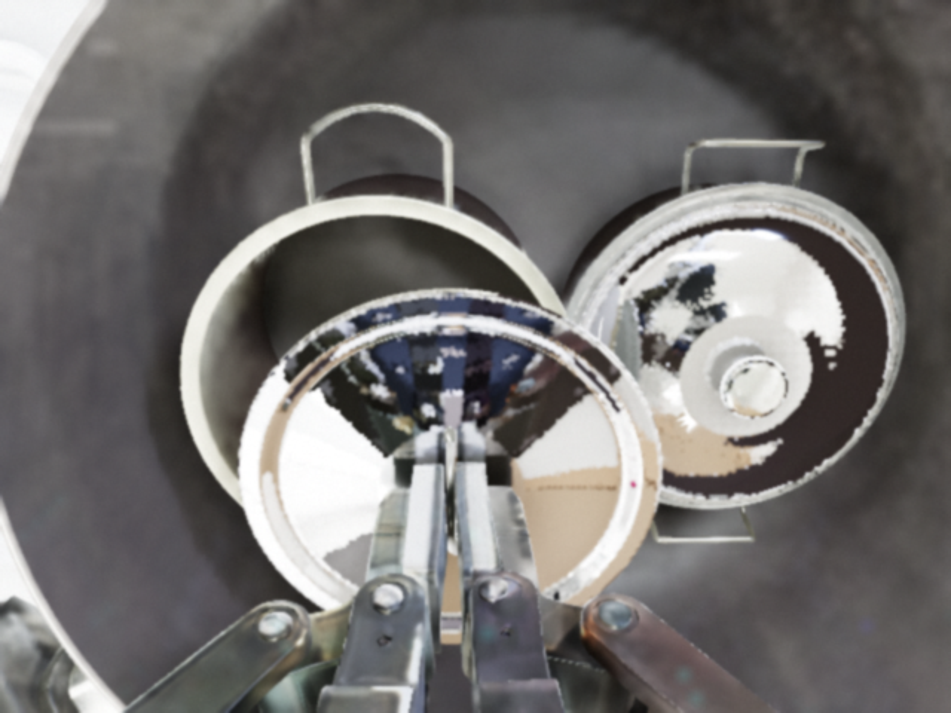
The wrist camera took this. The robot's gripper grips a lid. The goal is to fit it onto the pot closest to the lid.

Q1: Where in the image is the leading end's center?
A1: [451, 483]

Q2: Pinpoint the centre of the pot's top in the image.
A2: [382, 397]

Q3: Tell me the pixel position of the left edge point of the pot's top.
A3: [177, 376]

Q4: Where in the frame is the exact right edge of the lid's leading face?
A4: [654, 501]

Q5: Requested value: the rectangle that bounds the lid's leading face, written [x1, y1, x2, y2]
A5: [241, 287, 659, 636]

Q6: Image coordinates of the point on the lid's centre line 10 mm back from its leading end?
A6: [451, 508]

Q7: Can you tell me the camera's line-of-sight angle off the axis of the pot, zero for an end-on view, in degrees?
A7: 25 degrees

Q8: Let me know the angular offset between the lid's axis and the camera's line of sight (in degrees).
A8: 35 degrees

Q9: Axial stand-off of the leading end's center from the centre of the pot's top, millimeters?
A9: 11.4 mm

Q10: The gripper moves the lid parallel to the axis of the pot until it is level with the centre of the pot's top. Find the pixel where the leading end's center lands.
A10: [451, 459]

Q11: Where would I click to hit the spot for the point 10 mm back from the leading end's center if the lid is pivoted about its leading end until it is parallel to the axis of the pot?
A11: [451, 506]

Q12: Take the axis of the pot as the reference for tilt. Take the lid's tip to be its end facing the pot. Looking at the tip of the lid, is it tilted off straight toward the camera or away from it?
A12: Toward

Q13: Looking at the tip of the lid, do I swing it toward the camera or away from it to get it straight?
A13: Away

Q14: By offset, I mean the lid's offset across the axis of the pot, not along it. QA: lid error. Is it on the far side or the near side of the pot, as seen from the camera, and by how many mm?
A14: Far side, 15.6 mm
